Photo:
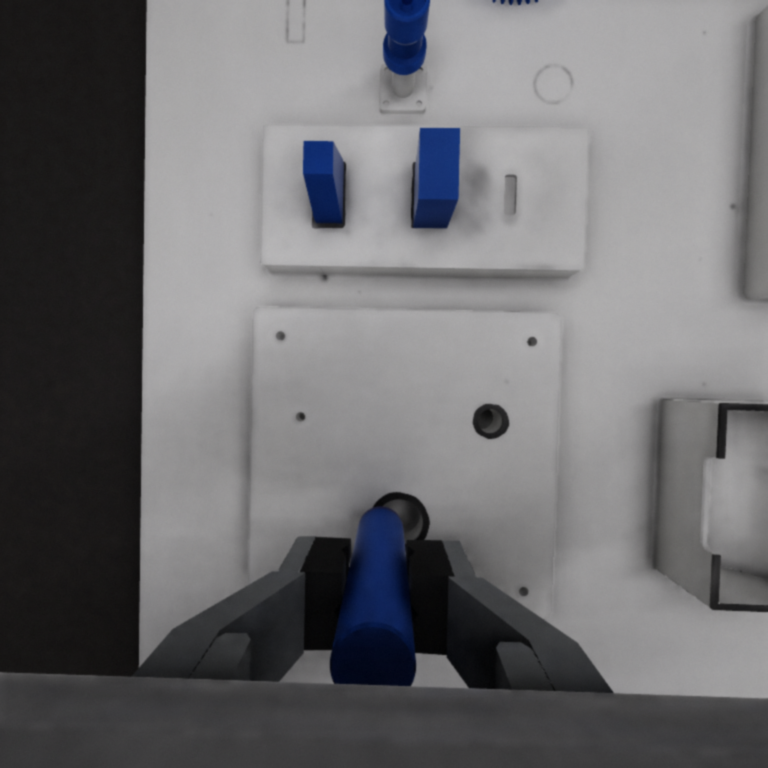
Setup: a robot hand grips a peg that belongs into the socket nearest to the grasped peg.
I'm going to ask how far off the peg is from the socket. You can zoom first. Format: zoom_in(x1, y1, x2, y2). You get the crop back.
zoom_in(270, 460, 560, 750)
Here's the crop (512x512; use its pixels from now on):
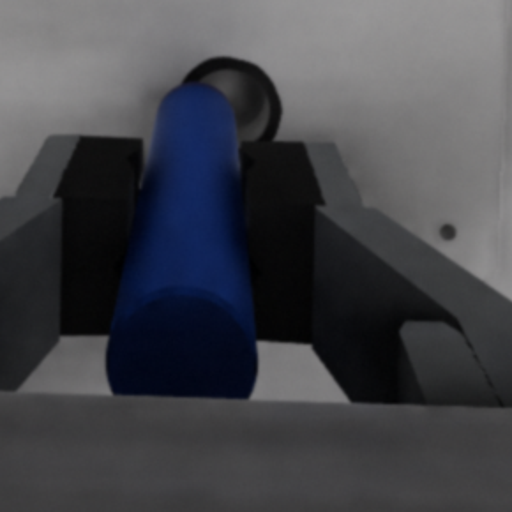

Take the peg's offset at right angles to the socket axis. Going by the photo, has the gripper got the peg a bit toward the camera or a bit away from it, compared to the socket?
A bit away from the camera, 1.2 mm.

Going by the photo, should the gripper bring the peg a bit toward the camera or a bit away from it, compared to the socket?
A bit toward the camera, 1.2 mm.

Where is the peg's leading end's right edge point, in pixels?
(235, 120)

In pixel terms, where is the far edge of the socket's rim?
(228, 152)

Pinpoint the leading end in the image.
(195, 120)

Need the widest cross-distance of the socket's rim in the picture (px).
84

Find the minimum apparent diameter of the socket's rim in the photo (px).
82

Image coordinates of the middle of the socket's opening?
(228, 110)

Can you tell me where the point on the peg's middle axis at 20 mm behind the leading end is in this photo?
(192, 182)

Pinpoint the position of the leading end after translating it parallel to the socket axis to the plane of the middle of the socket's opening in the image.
(195, 116)

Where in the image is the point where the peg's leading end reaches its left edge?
(155, 120)

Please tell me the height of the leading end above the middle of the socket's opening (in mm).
1.5

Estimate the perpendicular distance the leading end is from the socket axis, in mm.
6.8
